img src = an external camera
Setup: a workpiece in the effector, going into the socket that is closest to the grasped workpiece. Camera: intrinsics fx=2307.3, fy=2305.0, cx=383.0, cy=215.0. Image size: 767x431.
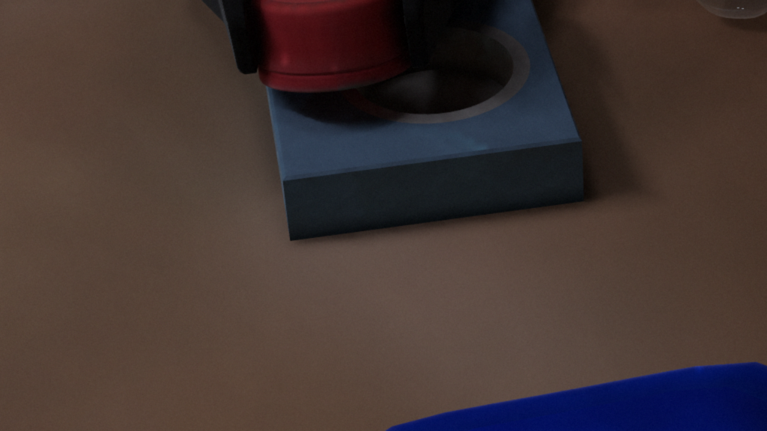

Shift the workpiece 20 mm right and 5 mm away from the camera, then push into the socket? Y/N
No. Swing the workpiece's top 2° right and 15° toward the camera, pivoting on its leading end. Then make that move, and guide it straight in.
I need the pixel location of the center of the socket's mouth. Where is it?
(432, 69)
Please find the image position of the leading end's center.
(337, 68)
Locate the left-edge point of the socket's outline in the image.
(352, 76)
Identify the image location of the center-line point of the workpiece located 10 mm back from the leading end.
(330, 21)
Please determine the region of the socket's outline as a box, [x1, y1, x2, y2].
[352, 27, 513, 114]
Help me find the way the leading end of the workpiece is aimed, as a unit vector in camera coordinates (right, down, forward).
[0.12, 0.93, 0.35]
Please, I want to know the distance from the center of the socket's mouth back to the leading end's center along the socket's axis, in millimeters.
6 mm
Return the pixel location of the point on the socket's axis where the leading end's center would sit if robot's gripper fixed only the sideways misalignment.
(431, 46)
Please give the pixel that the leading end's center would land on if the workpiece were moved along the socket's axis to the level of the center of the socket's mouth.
(339, 91)
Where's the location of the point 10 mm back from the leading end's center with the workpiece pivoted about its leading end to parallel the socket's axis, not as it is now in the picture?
(332, 26)
